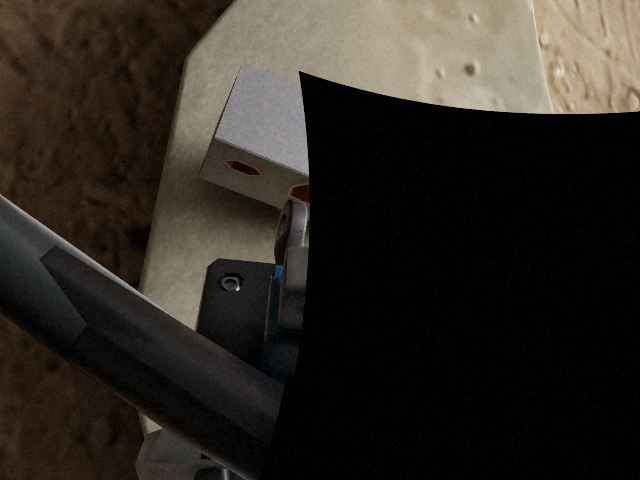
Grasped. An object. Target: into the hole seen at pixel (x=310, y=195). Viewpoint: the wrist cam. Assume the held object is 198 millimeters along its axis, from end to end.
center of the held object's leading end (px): (294, 201)
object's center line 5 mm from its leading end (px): (292, 215)
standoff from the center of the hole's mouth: 6 mm
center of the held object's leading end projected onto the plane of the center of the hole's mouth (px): (300, 184)
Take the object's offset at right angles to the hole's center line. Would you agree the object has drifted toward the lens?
Yes
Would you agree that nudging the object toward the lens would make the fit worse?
Yes
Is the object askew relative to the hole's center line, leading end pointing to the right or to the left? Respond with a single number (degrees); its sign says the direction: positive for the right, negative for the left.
-12
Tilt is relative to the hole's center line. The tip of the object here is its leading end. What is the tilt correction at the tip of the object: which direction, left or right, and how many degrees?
Right, 12°
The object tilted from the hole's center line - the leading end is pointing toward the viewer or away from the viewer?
away
